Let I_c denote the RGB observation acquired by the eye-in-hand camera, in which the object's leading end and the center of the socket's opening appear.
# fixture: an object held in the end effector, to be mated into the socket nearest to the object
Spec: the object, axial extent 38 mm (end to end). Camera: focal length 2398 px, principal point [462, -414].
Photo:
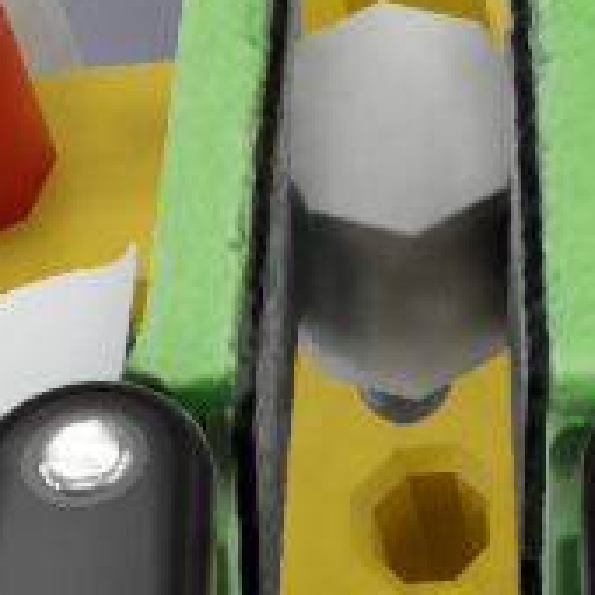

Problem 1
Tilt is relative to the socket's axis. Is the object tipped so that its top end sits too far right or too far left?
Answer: right

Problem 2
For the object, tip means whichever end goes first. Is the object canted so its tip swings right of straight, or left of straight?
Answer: Left

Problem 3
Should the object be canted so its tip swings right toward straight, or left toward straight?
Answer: Right

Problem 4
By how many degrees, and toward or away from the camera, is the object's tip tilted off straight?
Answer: 8.3 degrees, away from the camera.
